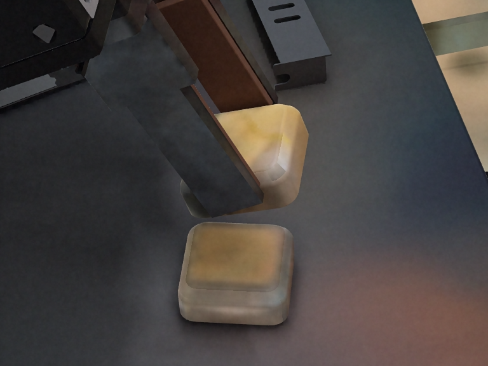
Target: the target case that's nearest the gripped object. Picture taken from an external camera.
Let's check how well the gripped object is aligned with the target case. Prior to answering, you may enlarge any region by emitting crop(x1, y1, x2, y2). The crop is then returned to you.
crop(110, 60, 400, 350)
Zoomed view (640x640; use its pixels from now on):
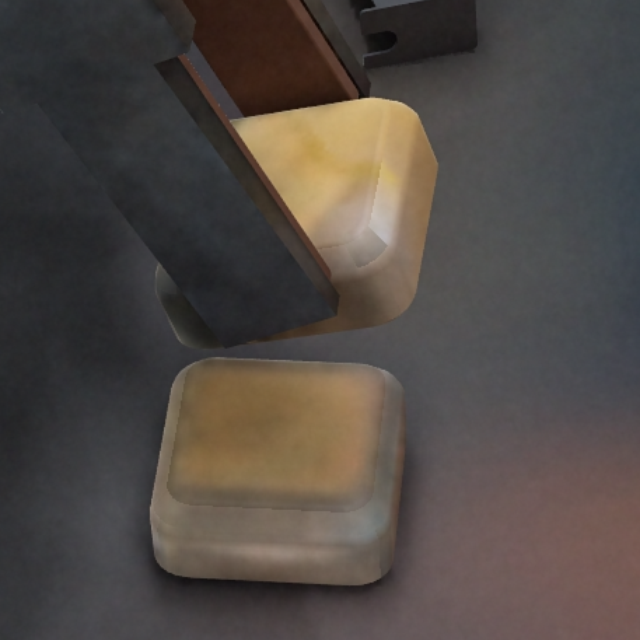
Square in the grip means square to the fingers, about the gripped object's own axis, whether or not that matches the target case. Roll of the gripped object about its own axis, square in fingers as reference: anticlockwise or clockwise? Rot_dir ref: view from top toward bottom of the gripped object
Clockwise
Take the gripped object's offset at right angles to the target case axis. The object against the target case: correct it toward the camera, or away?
away
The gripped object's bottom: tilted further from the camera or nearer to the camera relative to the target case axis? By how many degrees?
Nearer, 2.8°
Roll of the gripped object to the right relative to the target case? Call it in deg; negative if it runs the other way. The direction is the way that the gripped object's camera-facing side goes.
-2.0
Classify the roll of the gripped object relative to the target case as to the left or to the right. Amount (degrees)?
Left, 2.0°
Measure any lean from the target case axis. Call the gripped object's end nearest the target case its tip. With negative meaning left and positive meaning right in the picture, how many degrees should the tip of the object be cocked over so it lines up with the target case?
-15.7°
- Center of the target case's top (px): [277, 431]
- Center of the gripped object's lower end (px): [310, 252]
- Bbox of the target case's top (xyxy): [156, 351, 393, 515]
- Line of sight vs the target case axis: 43.6°
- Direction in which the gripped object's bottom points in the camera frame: [0.32, 0.70, 0.63]
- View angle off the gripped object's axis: 50.9°
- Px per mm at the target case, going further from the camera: 5.2
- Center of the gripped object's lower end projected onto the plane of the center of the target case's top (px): [322, 433]
